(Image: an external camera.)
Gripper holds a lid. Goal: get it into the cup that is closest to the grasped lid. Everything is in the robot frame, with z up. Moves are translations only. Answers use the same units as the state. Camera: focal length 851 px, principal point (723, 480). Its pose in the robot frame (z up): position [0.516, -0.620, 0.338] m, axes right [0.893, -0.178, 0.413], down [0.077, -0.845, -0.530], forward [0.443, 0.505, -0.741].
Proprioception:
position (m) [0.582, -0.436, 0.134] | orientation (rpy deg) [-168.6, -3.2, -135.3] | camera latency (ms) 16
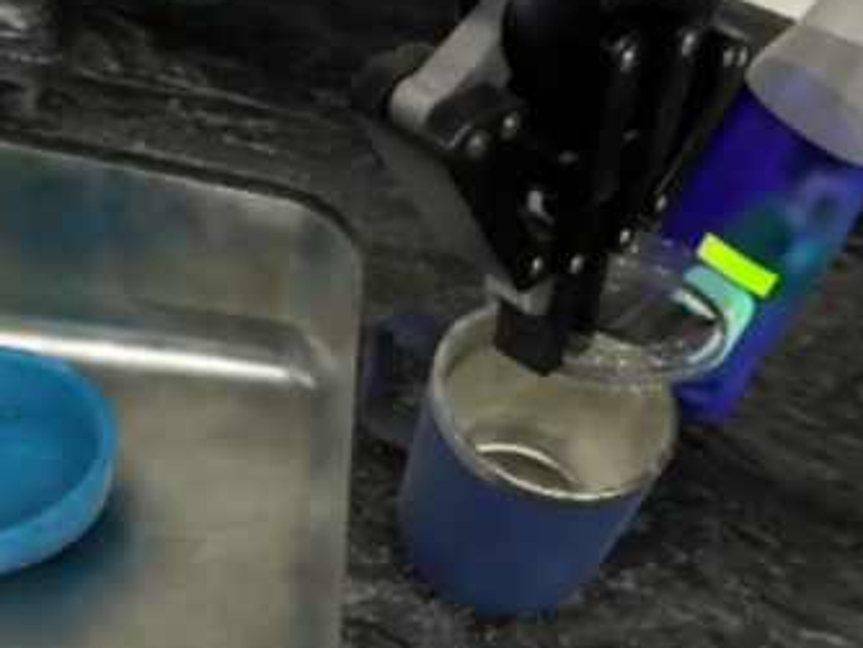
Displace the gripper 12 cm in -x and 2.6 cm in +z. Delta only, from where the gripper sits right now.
[-0.120, 0.000, 0.026]
